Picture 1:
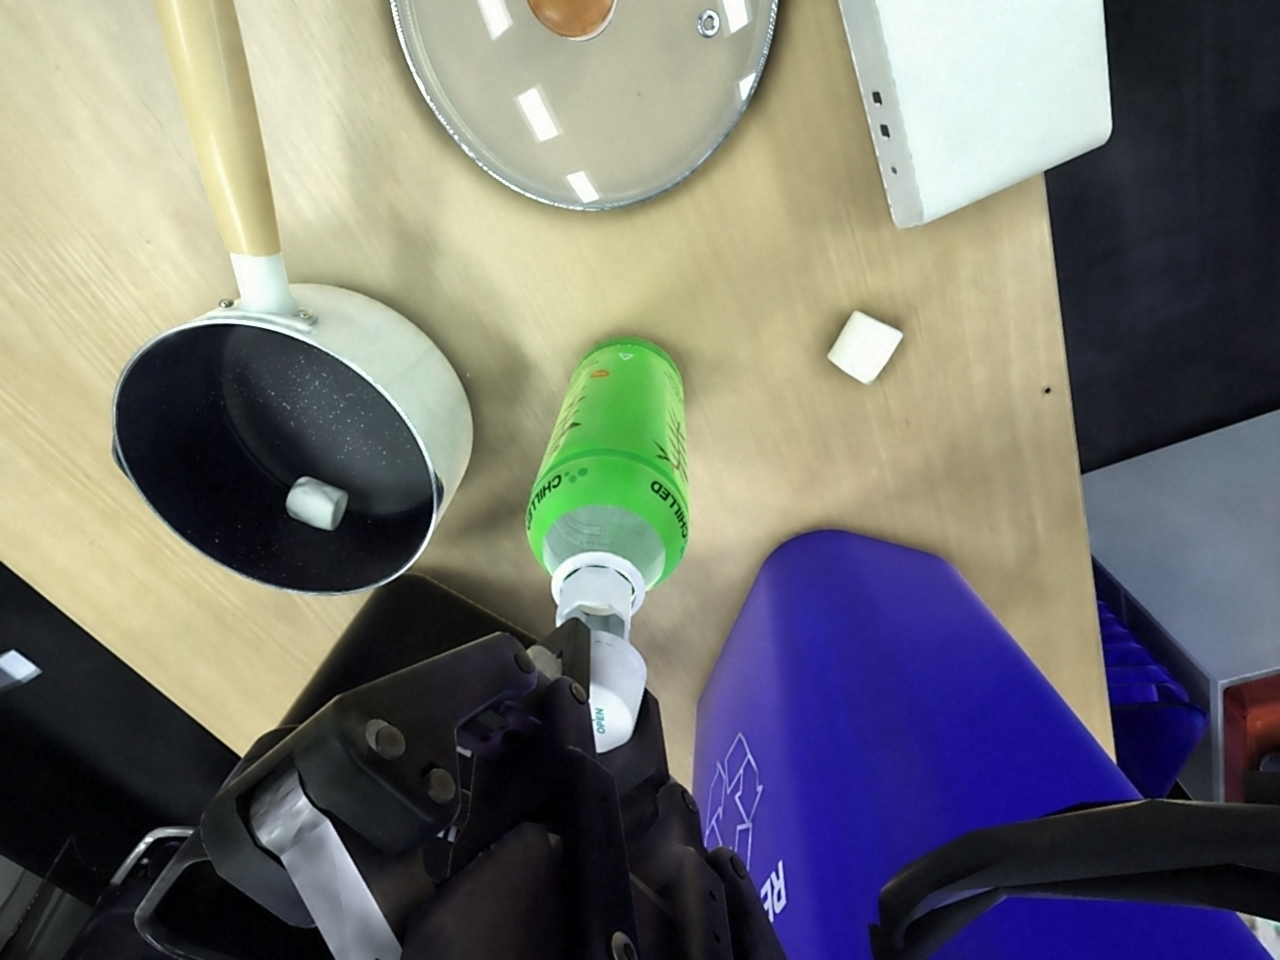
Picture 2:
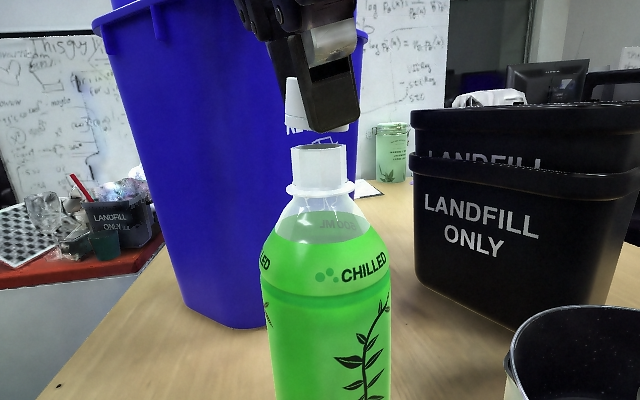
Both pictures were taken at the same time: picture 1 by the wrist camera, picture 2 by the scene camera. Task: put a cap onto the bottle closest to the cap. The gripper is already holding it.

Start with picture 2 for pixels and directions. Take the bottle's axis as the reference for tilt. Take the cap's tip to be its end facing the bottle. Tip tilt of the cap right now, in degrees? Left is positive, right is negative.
+7.7°

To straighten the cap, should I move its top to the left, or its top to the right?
Top to the left

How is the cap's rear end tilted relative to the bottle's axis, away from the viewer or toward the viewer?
toward

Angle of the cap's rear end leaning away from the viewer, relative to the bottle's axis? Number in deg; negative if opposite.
-4.8

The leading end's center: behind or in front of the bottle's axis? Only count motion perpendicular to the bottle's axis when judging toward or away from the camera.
behind
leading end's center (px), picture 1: [600, 665]
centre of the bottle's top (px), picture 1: [592, 628]
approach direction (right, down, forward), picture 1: [0.04, -0.51, 0.86]
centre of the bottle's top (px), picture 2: [318, 146]
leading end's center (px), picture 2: [316, 126]
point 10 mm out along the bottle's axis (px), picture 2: [317, 123]
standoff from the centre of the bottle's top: 8.2 mm
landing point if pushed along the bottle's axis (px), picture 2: [317, 144]
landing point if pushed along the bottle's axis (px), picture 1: [602, 646]

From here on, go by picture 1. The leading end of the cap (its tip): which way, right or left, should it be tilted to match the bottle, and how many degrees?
Left, 9.0°
